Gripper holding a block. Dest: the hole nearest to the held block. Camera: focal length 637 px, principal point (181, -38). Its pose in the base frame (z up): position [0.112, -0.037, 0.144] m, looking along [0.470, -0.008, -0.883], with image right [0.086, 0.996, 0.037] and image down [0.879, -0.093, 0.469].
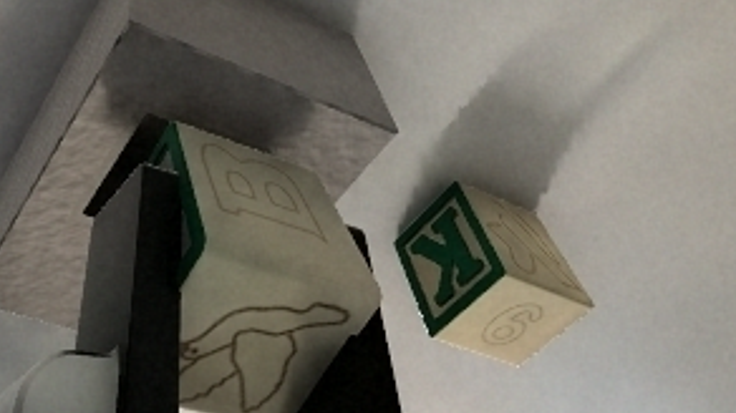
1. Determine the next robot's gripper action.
Tilt the block's rear end 7.6° to the left and 7.2° further from the camera, pivoting on its leading end. Move the block 4.8 mm to the left and 6.7 mm further from the camera. Then push it straight in.

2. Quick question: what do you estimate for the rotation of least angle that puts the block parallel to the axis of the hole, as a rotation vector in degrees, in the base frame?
[8, 7, 0]

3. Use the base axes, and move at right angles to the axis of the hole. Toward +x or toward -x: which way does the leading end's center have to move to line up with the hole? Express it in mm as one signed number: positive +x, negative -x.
6.6

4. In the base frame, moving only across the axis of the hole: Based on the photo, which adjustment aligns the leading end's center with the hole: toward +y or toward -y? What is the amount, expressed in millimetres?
5.0 mm -y

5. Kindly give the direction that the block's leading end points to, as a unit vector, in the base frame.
[0.12, -0.14, -0.98]

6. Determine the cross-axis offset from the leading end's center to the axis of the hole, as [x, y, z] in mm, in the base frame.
[6.6, -5.0, 0.0]

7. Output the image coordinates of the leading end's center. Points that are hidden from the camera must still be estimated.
(208, 205)

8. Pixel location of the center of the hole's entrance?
(182, 189)

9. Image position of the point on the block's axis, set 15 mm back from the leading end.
(226, 268)

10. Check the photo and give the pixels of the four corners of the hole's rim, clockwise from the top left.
(146, 112), (286, 165), (212, 256), (81, 213)

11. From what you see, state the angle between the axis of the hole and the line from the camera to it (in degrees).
47.7

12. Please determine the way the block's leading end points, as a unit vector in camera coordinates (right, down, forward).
[-0.16, -0.34, 0.93]

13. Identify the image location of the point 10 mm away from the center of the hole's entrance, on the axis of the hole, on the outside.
(184, 230)

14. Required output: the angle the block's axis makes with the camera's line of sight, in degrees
42.6

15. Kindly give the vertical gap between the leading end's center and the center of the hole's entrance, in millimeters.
10.1

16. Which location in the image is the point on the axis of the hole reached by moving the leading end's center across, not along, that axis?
(184, 231)

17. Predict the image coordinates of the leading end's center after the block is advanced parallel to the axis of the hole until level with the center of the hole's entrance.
(204, 164)
